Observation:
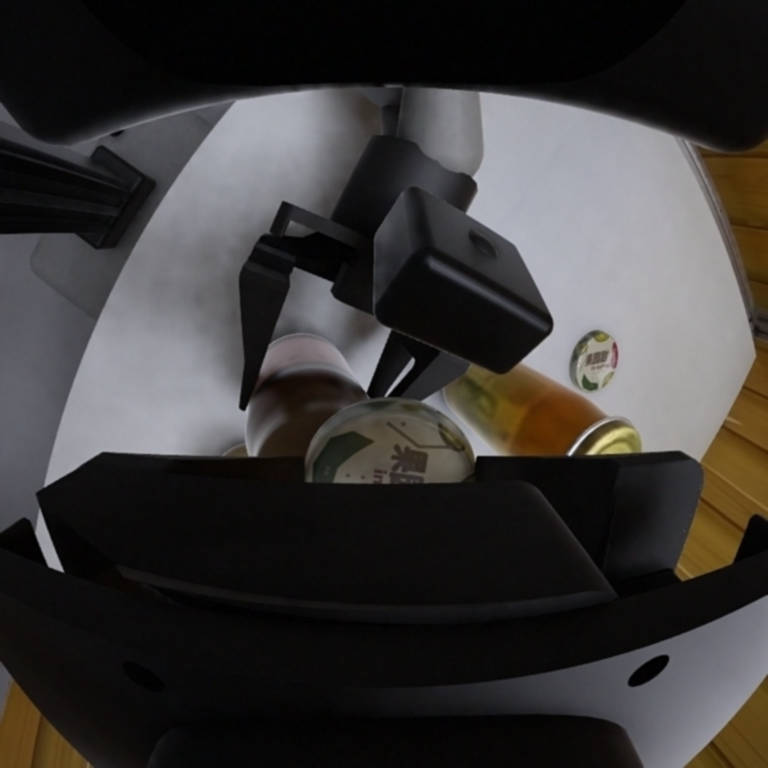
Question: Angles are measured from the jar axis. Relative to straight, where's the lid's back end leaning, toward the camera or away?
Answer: It's leaning toward the camera.

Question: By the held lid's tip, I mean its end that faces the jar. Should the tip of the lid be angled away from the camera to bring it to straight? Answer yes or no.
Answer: no

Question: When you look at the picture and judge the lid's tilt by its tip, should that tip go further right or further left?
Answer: The tip should go further left.

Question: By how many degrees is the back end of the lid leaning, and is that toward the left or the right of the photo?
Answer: 14.7°, toward the left.

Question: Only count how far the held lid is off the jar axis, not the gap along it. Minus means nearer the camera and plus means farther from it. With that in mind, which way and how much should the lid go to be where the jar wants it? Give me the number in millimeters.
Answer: +3.9 mm

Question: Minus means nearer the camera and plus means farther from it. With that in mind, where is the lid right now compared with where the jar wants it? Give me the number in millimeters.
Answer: -3.9 mm

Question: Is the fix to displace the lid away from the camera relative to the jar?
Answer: Yes

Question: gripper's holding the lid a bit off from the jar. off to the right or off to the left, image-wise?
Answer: to the right

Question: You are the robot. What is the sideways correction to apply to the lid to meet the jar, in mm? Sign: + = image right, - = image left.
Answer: -22.7 mm
